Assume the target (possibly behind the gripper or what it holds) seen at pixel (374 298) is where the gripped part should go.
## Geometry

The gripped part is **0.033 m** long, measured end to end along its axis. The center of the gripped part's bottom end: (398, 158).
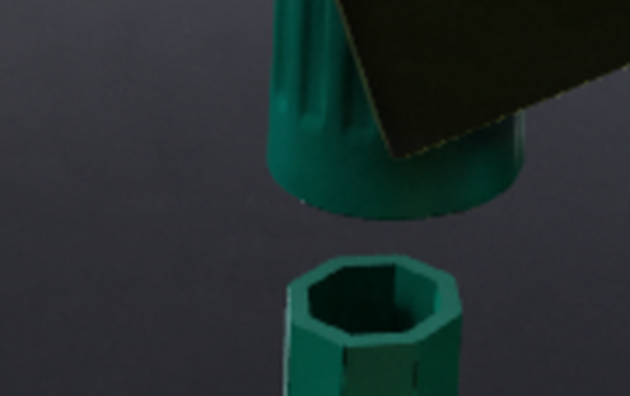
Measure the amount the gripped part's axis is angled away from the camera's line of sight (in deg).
62°
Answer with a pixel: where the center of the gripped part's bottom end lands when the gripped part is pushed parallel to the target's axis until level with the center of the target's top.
(389, 348)
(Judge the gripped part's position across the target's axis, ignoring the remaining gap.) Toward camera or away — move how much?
6.5 mm away from the camera.
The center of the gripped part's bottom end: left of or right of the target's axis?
Right
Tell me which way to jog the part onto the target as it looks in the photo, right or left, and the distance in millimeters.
Left, 1.2 millimeters
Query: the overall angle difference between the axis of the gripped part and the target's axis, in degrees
2°
